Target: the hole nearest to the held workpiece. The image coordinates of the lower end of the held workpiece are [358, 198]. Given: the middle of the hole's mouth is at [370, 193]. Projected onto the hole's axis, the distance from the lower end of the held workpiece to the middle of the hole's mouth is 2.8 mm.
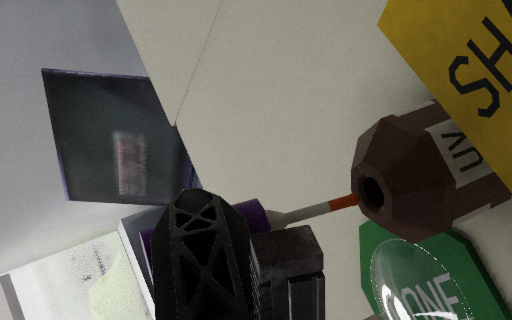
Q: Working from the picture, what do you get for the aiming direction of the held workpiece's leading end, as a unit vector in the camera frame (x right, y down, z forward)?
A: [0.94, -0.24, 0.25]

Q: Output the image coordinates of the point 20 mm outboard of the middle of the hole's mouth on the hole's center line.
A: [323, 213]

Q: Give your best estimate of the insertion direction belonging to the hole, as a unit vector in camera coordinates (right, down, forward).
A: [0.87, -0.31, 0.39]

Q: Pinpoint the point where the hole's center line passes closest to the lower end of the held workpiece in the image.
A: [364, 196]

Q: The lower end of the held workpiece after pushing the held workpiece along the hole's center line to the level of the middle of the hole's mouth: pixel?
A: [365, 195]

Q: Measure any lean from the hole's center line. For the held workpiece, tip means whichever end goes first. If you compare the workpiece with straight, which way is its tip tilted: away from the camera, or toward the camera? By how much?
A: Toward the camera, 8 degrees

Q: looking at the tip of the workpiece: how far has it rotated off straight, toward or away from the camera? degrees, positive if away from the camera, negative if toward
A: -8°

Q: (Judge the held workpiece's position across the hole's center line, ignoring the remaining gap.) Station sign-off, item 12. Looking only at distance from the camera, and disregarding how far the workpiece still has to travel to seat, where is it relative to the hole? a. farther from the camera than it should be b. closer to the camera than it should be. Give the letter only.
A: a

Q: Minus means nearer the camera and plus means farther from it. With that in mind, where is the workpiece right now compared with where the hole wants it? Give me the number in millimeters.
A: +3.8 mm

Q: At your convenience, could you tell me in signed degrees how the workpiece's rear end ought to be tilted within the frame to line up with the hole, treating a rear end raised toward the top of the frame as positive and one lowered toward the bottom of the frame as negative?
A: -6°

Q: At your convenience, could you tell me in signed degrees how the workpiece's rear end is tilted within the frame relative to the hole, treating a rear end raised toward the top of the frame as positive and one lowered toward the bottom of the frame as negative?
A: +6°

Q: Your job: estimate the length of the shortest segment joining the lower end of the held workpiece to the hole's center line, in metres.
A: 0.0038
